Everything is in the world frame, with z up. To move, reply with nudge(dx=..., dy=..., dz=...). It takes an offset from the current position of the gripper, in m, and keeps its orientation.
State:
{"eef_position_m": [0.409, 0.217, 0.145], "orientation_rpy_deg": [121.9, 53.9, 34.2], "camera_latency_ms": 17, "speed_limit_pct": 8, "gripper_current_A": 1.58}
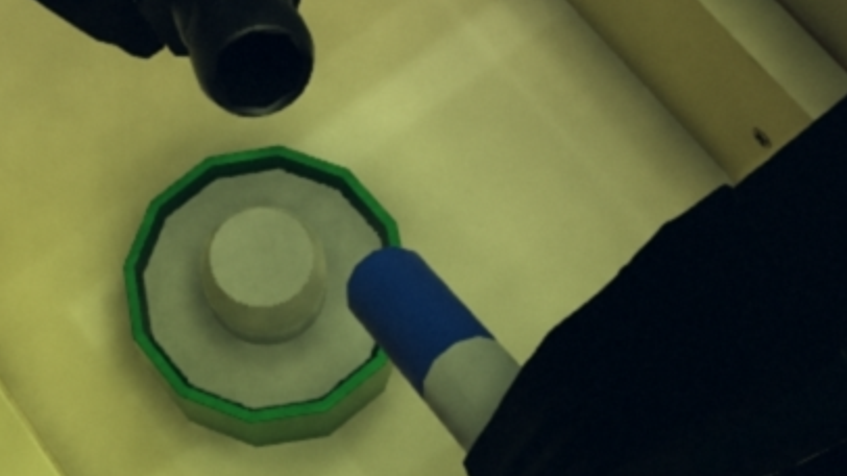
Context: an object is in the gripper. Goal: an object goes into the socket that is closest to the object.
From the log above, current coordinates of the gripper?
[0.409, 0.217, 0.145]
